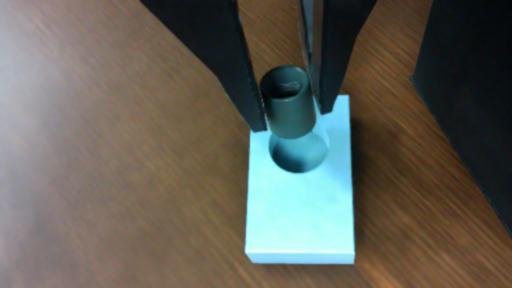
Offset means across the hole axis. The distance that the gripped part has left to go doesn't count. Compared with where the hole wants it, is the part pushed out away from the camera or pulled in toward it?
Pushed out
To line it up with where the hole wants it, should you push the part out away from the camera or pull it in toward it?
Pull in
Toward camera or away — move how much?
2.4 mm toward the camera.
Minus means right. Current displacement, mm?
0.7 mm
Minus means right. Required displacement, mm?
-0.7 mm
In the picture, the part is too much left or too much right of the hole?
Too much left
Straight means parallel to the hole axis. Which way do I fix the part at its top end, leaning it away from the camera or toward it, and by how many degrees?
Toward the camera, 15°
